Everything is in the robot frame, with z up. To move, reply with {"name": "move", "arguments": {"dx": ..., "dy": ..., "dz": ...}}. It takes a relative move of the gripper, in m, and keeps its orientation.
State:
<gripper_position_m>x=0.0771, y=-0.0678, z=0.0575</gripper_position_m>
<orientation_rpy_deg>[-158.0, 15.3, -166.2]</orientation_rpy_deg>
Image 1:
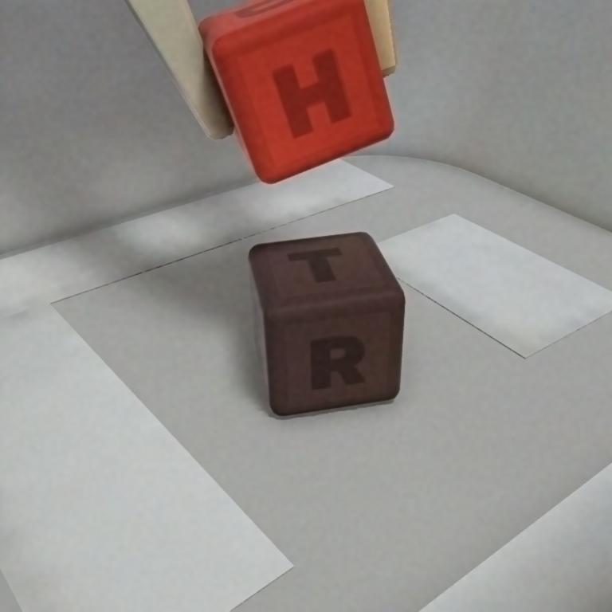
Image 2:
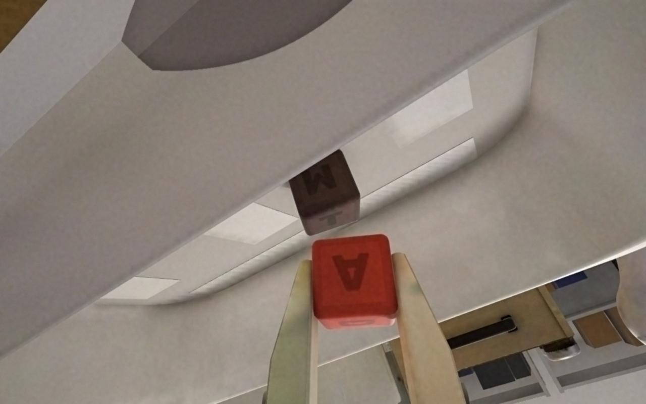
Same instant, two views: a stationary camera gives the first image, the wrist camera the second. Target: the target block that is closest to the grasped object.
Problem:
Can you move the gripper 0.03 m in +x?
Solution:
{"name": "move", "arguments": {"dx": 0.0300, "dy": 0.0000, "dz": 0.0000}}
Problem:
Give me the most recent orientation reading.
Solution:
[-158.0, 15.3, -166.2]
